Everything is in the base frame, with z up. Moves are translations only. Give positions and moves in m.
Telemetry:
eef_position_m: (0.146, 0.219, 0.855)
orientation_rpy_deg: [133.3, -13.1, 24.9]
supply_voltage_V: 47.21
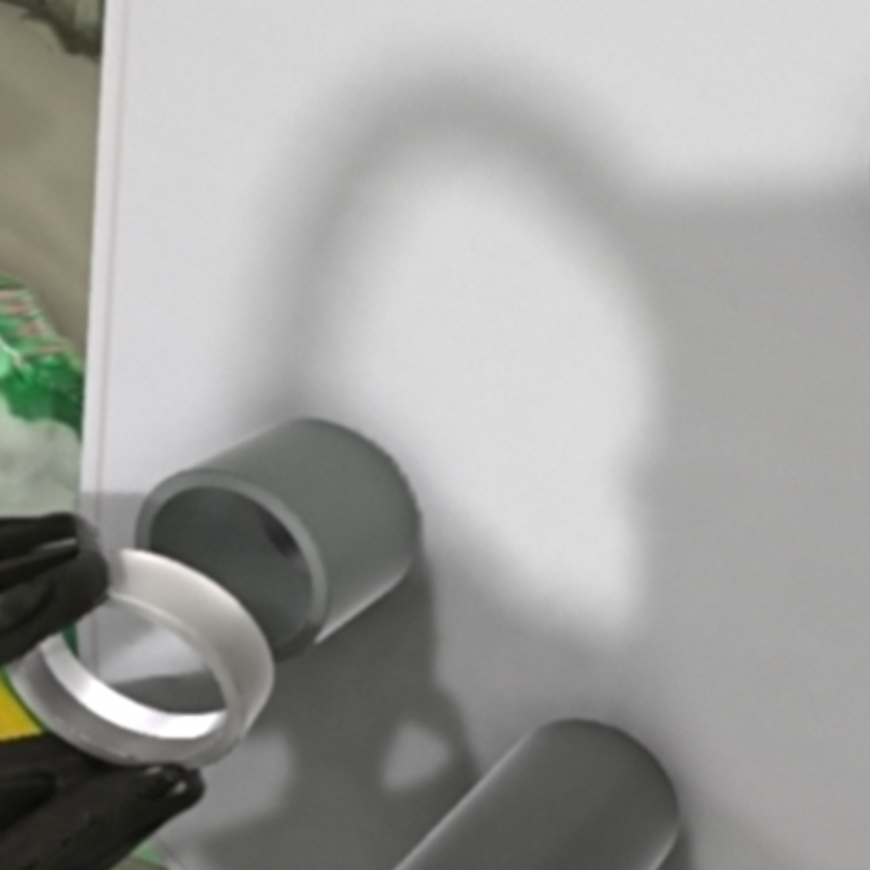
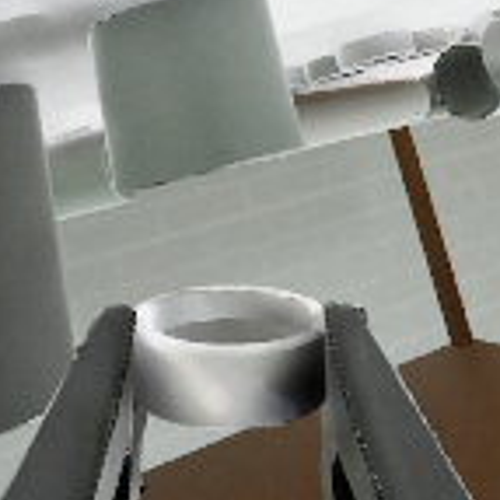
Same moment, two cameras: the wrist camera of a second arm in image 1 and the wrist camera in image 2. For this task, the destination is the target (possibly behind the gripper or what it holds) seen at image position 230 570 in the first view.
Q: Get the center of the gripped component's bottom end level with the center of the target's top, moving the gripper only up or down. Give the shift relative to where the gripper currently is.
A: (0.000, 0.000, -0.017)
